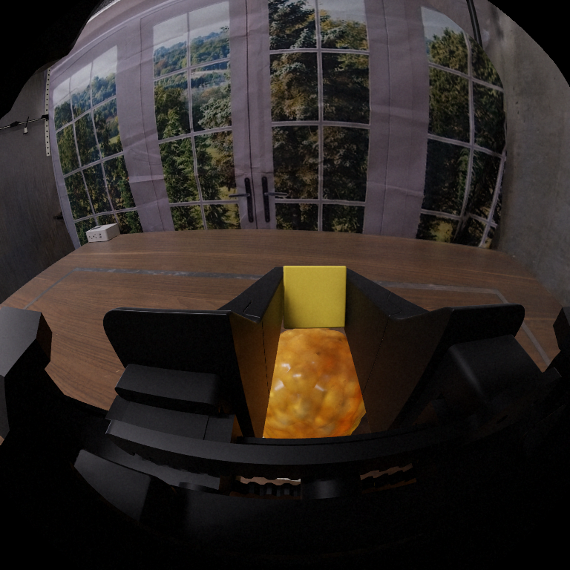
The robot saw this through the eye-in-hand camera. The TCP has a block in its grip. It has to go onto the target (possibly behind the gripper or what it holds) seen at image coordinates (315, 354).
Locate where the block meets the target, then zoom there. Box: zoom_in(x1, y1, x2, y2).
zoom_in(220, 250, 430, 460)
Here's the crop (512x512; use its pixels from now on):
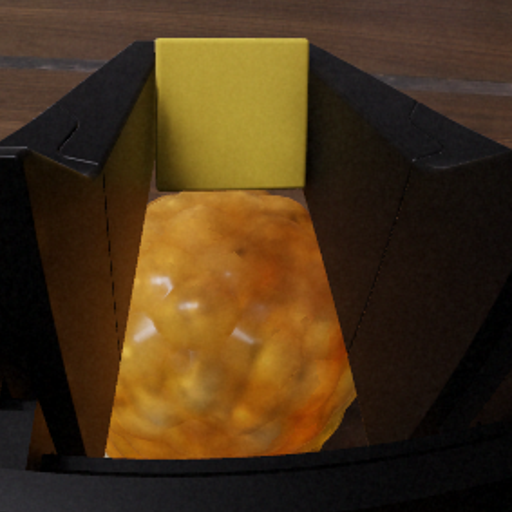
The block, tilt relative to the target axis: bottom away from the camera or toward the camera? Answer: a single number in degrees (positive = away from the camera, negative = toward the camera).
-27
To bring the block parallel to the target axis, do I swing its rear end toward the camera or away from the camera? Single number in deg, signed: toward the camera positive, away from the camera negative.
27
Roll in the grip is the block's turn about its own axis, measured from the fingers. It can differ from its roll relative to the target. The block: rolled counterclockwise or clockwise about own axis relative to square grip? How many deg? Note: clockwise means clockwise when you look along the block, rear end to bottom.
Counterclockwise, 2°
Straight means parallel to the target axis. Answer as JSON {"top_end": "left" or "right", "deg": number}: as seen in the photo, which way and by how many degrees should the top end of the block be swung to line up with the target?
{"top_end": "right", "deg": 2}
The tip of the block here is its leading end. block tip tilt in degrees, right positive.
2
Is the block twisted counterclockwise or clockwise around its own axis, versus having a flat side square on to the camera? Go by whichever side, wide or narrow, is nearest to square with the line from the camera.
Counterclockwise
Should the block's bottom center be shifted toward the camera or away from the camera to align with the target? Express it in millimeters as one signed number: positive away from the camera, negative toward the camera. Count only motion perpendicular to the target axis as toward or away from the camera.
9
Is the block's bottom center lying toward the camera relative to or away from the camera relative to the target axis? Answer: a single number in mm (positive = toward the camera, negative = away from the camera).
9
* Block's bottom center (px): x=223, y=175
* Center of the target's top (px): x=233, y=254
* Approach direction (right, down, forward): [0.03, 0.85, 0.52]
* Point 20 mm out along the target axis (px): x=238, y=189
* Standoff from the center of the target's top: 31 mm
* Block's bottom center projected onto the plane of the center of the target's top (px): x=217, y=284
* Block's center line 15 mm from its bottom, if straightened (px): x=226, y=106
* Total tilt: 27°
